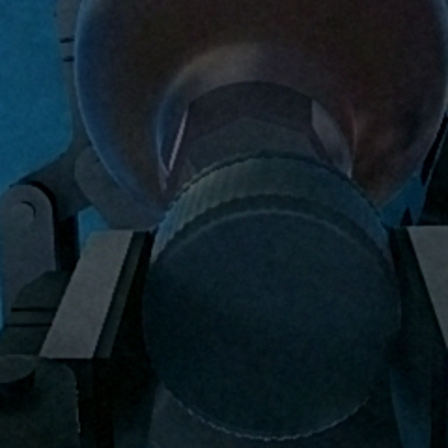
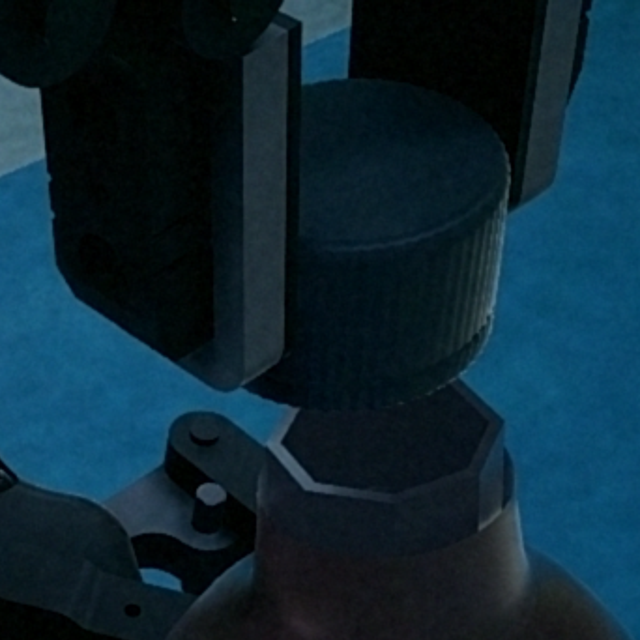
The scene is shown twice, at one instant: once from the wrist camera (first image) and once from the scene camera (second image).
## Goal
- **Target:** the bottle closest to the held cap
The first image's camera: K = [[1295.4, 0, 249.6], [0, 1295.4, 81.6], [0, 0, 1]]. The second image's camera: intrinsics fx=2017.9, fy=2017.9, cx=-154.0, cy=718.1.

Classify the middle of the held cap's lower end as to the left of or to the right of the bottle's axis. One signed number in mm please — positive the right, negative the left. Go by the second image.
-4.1
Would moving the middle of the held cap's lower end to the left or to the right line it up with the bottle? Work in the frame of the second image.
right
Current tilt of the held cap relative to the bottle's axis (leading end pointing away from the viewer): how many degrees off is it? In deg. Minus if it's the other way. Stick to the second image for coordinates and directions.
6
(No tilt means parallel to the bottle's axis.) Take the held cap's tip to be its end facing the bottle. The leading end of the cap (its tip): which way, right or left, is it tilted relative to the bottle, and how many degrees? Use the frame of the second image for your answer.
Left, 5°
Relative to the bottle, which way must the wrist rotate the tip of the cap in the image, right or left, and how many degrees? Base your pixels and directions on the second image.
Right, 5 degrees
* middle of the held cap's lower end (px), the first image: (272,262)
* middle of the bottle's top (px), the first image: (254,189)
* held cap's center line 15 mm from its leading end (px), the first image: (271,310)
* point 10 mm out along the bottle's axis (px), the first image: (252,223)
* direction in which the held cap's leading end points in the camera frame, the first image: [0.02, -0.22, 0.97]
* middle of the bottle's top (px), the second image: (383,432)
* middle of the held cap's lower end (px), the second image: (339,316)
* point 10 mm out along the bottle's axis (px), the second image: (381,353)
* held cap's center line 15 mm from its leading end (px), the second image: (348,192)
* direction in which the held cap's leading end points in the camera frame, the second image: [0.13, 0.65, 0.75]
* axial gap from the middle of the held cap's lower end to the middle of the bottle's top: 14.6 mm
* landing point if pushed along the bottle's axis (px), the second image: (343,432)
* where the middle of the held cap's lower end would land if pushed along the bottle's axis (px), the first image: (273,210)
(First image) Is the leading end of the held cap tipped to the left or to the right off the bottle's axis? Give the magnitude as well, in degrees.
0°
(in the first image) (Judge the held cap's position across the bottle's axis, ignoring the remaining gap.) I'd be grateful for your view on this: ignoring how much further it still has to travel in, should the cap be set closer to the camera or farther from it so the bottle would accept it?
closer
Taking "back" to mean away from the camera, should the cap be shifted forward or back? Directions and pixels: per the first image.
forward
